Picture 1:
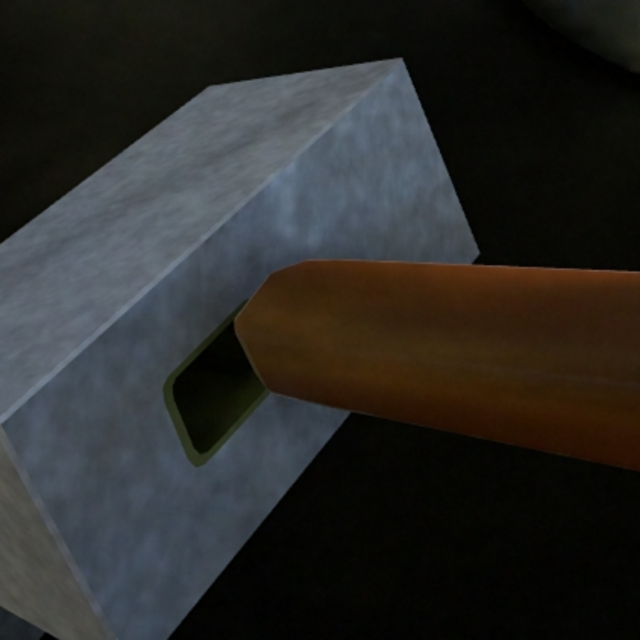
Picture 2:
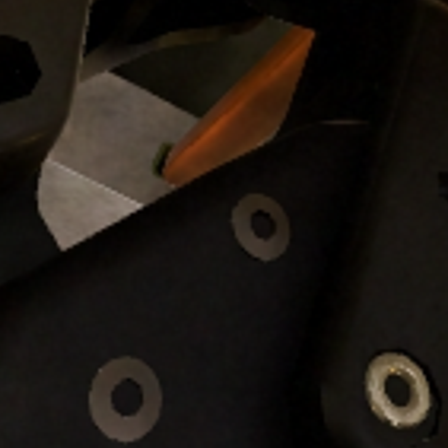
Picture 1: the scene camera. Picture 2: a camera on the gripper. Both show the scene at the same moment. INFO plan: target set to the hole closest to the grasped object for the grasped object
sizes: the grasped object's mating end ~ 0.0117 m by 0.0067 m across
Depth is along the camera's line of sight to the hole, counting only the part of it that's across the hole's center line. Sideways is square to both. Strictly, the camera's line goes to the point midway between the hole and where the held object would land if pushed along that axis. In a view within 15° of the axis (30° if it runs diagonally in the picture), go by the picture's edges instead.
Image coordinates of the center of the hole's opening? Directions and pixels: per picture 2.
(185, 170)
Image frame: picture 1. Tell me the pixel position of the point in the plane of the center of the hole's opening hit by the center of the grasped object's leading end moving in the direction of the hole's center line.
(213, 315)
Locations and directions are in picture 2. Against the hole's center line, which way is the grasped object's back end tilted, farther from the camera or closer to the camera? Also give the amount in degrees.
Farther, 1 degree
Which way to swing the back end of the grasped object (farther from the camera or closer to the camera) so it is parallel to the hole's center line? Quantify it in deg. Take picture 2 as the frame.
Closer, 1 degree
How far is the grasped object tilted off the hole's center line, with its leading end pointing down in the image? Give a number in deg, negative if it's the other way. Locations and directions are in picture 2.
1
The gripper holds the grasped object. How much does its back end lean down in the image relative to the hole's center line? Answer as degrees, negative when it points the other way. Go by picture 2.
-1
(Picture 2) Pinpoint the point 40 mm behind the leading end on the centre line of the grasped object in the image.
(269, 87)
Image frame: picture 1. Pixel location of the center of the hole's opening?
(225, 379)
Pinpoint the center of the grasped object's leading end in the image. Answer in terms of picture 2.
(182, 177)
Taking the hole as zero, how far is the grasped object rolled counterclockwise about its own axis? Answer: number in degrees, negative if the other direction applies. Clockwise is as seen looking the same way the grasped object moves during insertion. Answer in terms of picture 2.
6
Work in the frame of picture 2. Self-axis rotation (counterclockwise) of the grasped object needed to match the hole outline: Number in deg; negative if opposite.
-6
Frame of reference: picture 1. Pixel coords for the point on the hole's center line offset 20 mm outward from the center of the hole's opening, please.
(408, 412)
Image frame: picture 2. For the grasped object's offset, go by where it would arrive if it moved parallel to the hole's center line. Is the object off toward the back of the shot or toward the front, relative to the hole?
Toward the front
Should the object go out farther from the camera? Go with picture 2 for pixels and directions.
Yes
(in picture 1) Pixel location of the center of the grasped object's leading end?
(261, 321)
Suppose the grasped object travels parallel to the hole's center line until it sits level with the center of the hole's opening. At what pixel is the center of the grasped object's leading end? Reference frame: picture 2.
(170, 189)
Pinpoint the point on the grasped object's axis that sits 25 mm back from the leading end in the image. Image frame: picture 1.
(532, 355)
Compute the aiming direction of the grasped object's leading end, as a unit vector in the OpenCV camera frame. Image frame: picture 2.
[-0.48, 0.55, 0.68]
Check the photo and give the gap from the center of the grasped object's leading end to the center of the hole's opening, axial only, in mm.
6.1 mm
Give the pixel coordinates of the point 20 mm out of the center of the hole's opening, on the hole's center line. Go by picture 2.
(225, 131)
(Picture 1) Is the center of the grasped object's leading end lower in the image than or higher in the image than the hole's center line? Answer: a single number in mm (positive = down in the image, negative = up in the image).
-5.6
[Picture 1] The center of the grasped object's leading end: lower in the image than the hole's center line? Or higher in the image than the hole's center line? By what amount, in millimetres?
Higher, 5.6 mm
